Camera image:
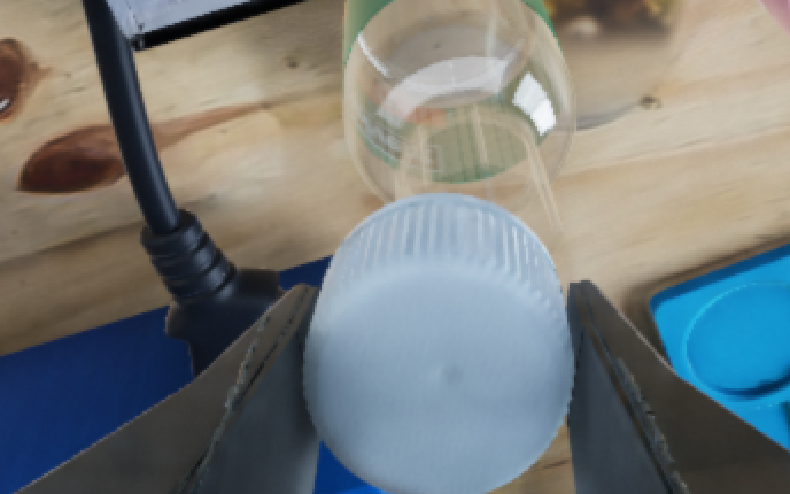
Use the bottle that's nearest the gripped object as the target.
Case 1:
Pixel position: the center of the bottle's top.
[481, 235]
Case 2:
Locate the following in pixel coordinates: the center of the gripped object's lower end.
[442, 306]
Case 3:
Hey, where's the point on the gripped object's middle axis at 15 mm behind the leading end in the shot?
[440, 354]
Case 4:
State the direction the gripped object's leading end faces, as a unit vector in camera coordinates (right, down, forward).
[-0.04, -0.27, 0.96]
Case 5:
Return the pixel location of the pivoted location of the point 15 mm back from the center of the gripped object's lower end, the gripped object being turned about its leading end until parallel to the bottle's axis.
[451, 380]
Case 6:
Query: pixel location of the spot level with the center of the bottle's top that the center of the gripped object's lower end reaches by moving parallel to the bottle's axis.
[428, 189]
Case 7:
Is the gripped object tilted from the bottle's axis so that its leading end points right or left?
Right
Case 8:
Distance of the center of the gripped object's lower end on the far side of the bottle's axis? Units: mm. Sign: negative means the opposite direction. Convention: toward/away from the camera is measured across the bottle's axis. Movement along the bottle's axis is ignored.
-10.0
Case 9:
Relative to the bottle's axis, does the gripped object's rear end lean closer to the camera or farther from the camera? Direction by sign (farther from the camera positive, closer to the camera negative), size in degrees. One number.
-15
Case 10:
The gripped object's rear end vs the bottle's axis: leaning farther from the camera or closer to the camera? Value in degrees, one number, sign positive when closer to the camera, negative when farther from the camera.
15
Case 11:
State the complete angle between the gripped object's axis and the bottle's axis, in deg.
15
